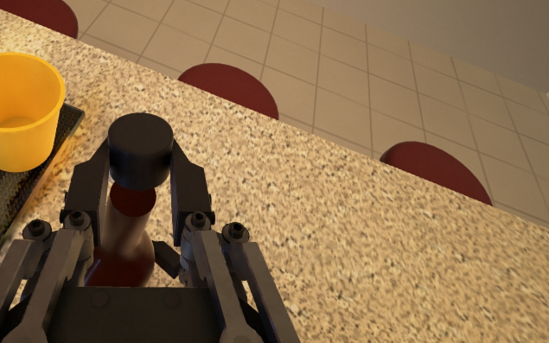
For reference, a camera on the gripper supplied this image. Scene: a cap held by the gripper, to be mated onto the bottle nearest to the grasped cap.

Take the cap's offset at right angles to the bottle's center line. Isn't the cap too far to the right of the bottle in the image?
No

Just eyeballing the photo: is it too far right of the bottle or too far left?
It's too far left.

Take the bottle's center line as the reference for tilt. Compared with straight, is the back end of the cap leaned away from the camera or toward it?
Away from the camera

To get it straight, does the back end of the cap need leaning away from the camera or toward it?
Toward the camera

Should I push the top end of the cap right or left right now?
Right

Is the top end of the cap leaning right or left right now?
Left

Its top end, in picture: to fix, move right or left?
right

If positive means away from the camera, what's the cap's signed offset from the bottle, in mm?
-4.4 mm
